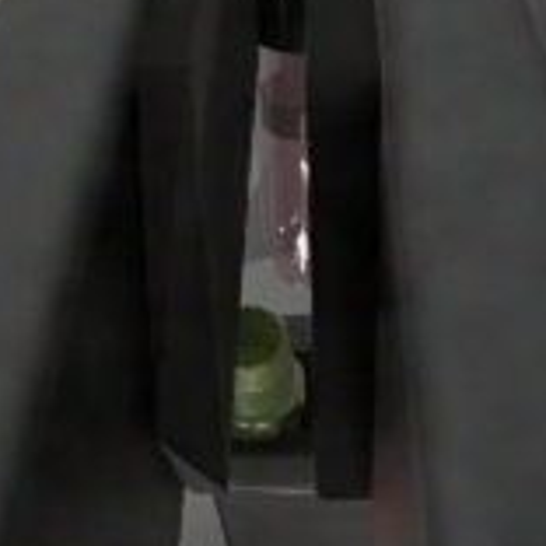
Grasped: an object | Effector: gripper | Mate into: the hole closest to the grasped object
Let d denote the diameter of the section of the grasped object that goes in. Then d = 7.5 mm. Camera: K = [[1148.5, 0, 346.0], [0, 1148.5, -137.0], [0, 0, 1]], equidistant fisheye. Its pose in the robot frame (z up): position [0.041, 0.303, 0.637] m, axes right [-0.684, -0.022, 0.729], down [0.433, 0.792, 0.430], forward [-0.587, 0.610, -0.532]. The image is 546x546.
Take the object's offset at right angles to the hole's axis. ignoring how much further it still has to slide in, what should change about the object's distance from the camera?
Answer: make it closer
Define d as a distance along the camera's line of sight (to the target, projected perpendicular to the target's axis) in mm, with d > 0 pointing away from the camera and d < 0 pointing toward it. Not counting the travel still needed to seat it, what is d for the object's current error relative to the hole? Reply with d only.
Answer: 5.9
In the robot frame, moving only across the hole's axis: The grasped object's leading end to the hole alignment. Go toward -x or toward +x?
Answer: +x
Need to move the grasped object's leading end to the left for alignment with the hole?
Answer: yes
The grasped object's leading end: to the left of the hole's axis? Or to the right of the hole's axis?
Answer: right
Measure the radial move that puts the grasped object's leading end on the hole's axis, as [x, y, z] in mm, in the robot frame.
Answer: [8.4, 0.0, 0.5]
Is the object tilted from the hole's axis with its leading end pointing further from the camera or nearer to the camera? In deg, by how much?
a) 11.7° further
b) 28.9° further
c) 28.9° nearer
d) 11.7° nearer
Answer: d
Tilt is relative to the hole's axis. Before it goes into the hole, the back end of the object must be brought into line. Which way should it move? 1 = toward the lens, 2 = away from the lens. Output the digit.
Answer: 1
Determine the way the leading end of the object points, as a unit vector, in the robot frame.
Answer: [0.14, 0.98, 0.16]
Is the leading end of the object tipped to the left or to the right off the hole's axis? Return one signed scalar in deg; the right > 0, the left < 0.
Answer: -0.5
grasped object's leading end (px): [301, 267]
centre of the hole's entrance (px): [247, 335]
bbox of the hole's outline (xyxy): [211, 306, 282, 366]
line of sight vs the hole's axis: 29.5°
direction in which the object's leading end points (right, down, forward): [0.00, 0.90, 0.43]
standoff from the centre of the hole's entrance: 3.3 mm
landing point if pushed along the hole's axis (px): [301, 284]
